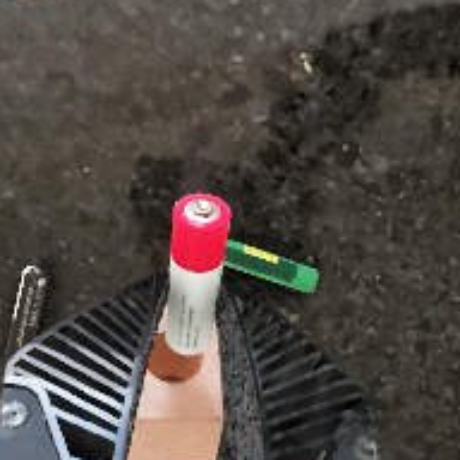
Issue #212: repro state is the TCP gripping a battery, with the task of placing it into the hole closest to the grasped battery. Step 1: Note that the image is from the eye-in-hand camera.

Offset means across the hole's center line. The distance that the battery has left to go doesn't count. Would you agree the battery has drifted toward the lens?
Yes
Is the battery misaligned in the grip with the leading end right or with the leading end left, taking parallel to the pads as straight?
Right
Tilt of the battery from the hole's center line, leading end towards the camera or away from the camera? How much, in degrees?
4 degrees towards
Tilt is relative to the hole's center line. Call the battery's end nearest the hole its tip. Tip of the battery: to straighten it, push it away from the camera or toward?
Away
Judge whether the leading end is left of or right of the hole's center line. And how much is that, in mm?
4.1 mm right
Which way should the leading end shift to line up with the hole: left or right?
Left
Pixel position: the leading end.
[188, 336]
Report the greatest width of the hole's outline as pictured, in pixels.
60
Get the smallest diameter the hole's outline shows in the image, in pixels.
53
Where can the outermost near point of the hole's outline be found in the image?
[171, 383]
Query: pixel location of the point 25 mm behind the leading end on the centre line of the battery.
[194, 278]
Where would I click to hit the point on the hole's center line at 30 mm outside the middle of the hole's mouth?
[177, 299]
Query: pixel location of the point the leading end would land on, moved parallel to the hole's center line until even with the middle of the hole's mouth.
[185, 370]
